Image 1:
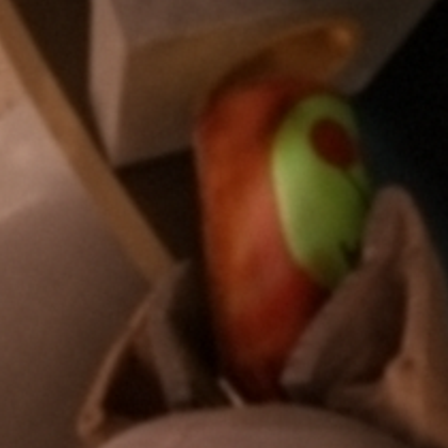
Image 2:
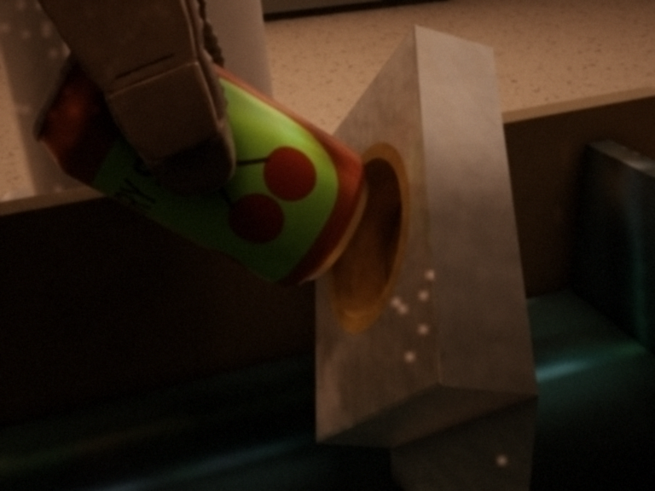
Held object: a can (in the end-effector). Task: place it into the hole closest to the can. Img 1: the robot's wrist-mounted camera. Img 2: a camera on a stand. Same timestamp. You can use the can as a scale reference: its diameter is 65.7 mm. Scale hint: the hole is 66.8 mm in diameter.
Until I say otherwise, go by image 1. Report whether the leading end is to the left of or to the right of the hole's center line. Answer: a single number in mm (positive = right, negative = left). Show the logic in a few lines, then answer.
Leading end at (269, 107), hole at (280, 75)
Gap along the axis ≈ 8.5 mm
Pushed straight in, it lands at (261, 90)
Its miss has a component of 23.5 px left
Scale that way ≈ 2.35 px/mm
Offset = 23.5 / 2.35 = 10.0 mm
Final answer: -10.0
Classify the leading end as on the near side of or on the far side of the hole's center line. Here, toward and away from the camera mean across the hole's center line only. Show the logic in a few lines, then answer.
Image 1: leading end at (269, 107), hole at (280, 75)
Image 2: leading end at (336, 229), hole at (363, 237)
Let g be the gap along the axis, d the offset away from image 1's camera, and s the offset to the right in image 1
s ≈ -10.0 mm
In image 1 it looks 9.7 mm out along the axis: 0.94 g + 0.35 d + 0.01 s = 9.7
In image 2 it looks -1.2 mm across the axis (down is positive): 0.83 d + 0.56 s = -1.2
Solving: g = 8.5 mm, d = 5.3 mm
Final answer: Far side
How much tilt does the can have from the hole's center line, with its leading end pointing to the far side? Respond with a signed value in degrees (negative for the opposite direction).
14
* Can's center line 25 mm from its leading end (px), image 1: (279, 159)
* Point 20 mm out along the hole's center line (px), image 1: (301, 116)
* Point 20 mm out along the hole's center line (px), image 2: (319, 229)
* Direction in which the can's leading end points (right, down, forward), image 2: [0.83, 0.47, 0.29]
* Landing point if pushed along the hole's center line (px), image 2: (354, 232)
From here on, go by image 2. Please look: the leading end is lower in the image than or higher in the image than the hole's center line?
Higher
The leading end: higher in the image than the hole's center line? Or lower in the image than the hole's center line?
Higher
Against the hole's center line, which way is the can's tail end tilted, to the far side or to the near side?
Far side
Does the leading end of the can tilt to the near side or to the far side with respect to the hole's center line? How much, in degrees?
3 deg to the near side
